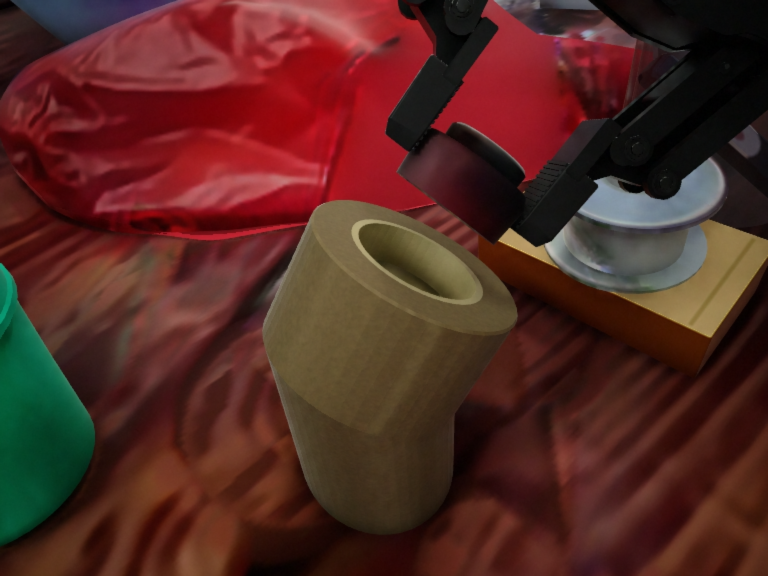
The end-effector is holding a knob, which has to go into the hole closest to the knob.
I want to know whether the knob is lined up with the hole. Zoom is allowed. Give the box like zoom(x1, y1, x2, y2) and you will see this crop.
zoom(290, 110, 550, 370)
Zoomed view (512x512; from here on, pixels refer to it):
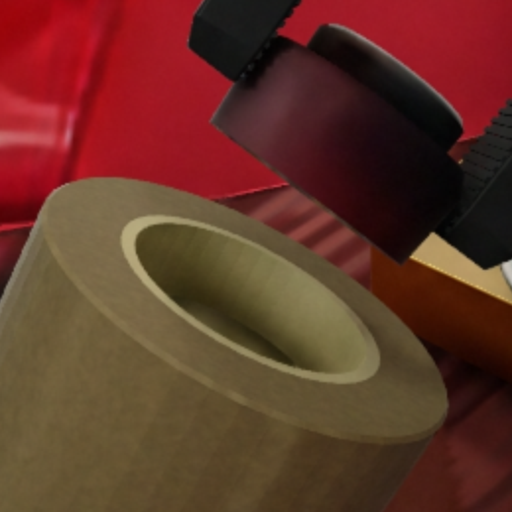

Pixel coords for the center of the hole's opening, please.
[252, 294]

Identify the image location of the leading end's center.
[305, 194]

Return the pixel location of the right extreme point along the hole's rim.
[366, 357]

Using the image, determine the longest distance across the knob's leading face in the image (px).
242

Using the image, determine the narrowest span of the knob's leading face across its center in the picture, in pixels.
4

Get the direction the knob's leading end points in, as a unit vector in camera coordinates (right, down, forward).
[-0.59, 0.79, 0.15]

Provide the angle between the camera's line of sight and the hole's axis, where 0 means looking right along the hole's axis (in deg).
69

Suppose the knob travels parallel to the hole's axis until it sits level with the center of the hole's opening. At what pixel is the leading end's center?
[257, 280]

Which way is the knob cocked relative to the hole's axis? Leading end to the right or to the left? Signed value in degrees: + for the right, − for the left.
-8

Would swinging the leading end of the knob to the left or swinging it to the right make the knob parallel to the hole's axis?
Right

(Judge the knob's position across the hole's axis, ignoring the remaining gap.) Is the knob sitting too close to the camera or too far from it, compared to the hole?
Too far

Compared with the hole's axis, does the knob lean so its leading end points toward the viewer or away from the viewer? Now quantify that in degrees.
16° toward

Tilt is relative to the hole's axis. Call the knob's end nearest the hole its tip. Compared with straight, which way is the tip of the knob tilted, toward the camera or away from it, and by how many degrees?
Toward the camera, 16°

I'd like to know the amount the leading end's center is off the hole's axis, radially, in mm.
4.8

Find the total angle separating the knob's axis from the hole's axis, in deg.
18
